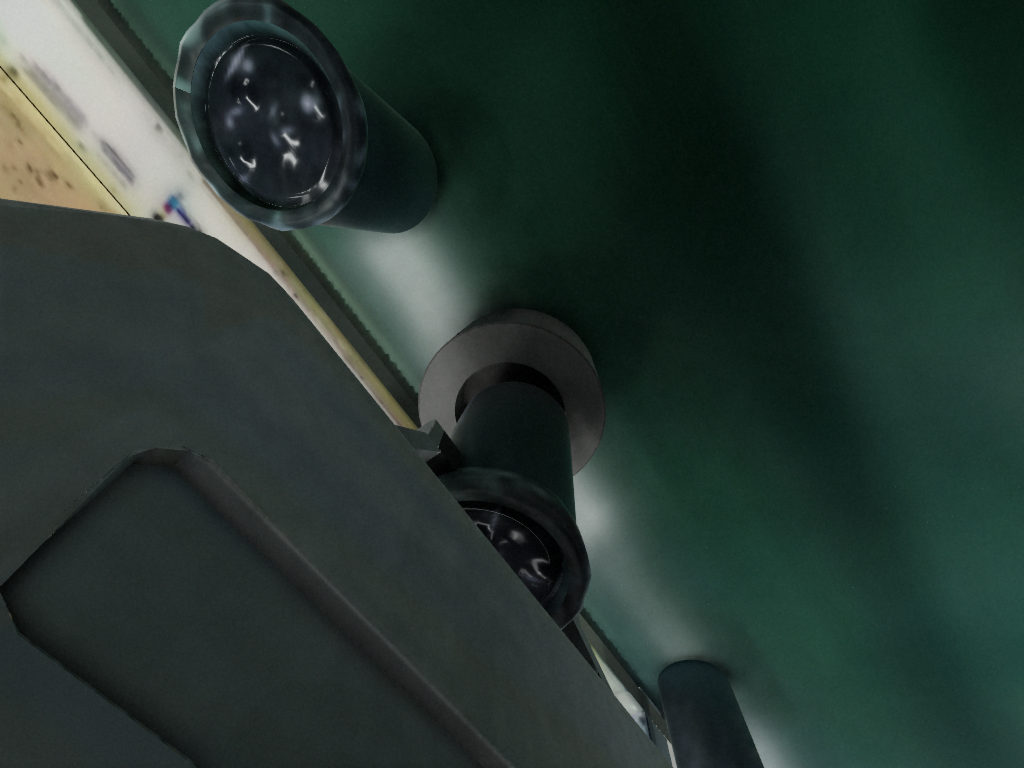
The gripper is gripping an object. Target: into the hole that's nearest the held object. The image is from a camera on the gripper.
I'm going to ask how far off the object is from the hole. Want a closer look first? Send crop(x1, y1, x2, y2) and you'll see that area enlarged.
crop(410, 340, 690, 620)
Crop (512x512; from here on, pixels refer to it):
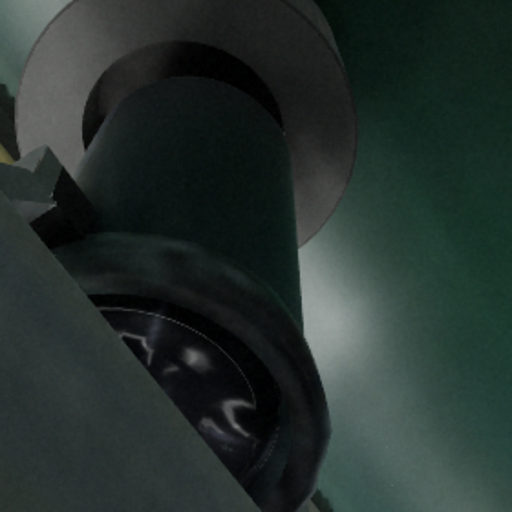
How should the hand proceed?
Move the object 5.2 mm left and 5.5 mm toward the camera. Then push it straight in.
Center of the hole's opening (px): (181, 138)
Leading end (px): (192, 165)
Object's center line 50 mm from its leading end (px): (169, 263)
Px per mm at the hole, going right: 3.3
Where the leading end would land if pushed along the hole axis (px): (193, 158)
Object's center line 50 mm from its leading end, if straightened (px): (169, 263)
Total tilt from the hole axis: 0.2 deg
